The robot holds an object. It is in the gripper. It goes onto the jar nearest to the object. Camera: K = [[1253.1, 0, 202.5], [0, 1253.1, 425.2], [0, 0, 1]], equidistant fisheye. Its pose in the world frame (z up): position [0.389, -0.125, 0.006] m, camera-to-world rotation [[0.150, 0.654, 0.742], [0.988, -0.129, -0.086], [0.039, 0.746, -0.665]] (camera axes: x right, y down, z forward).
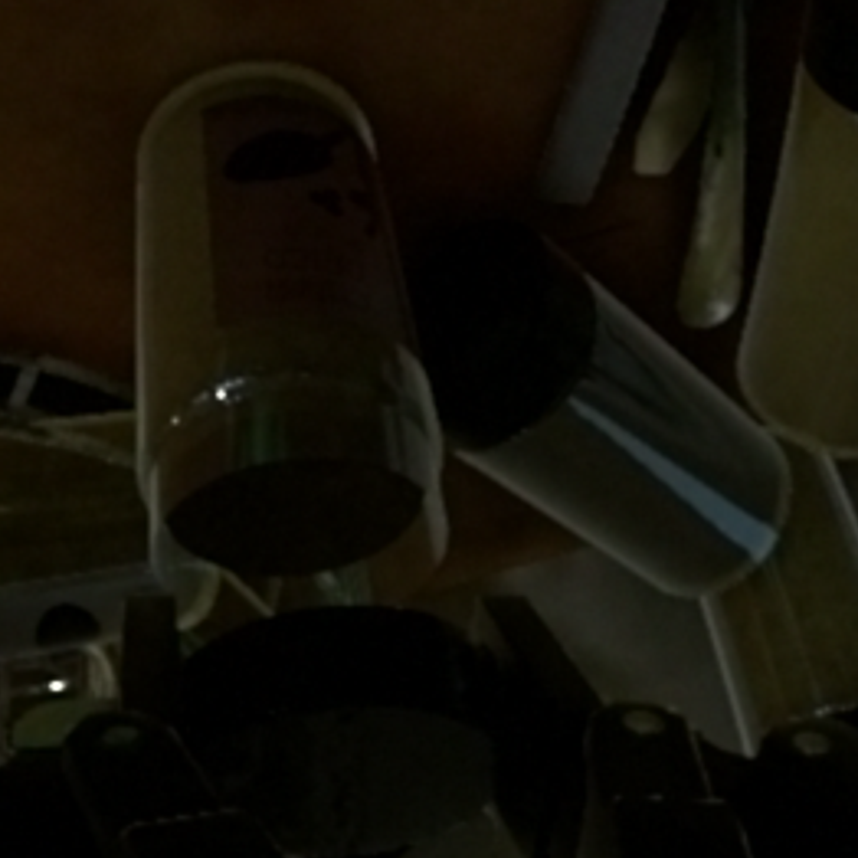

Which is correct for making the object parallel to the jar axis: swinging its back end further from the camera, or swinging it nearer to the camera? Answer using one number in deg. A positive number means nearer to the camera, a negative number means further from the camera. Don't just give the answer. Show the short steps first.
If it were straight, the object would be seen about 61° from end-on
It's seen about 60° from end-on
Its back end leans 61 - 60 = 1° nearer to the camera, so its leading end points further from the camera
Answer: -1
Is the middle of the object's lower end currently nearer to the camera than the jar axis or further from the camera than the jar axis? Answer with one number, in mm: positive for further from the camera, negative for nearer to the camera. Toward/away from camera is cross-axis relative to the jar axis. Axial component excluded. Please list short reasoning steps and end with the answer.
Leading end at [334, 698], jar at [294, 500]
Gap along the axis ≈ 26.9 mm
Pushed straight on, it lands at [315, 534]
Its miss has a component of 36.5 px further from the camera
Scale that way ≈ 4.28 px/mm
Offset = 36.5 / 4.28 = 8.5 mm
Answer: +8.5
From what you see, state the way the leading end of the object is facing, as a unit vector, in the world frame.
[0.03, 0.02, -1.00]
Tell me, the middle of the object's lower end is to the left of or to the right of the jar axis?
Right
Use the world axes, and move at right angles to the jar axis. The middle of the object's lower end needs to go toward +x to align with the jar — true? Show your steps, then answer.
Move to the right ≈ -2.4 mm, along [0.02, 1.00, 0.00]
Move further from the camera ≈ -8.5 mm, along [1.00, -0.02, 0.00]
x: -2.4 × 0.02 + -8.5 × 1.0 = -8.5 mm
Answer: No
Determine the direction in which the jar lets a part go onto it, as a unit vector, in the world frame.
[0.00, 0.00, -1.00]
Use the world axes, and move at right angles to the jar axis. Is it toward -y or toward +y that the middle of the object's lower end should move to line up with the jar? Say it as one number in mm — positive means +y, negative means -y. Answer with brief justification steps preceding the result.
Move to the right ≈ -2.4 mm, along [0.02, 1.00, 0.00]
Move further from the camera ≈ -8.5 mm, along [1.00, -0.02, 0.00]
y: -2.4 × 1.0 + -8.5 × -0.02 = -2.2 mm
Answer: -2.2
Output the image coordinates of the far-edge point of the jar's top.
[303, 576]
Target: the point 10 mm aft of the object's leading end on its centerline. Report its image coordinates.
[339, 765]
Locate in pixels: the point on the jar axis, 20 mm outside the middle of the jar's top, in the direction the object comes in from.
[307, 622]
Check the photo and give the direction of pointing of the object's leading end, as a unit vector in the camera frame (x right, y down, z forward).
[-0.01, -0.73, 0.68]
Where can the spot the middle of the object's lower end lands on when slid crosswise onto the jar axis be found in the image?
[312, 668]
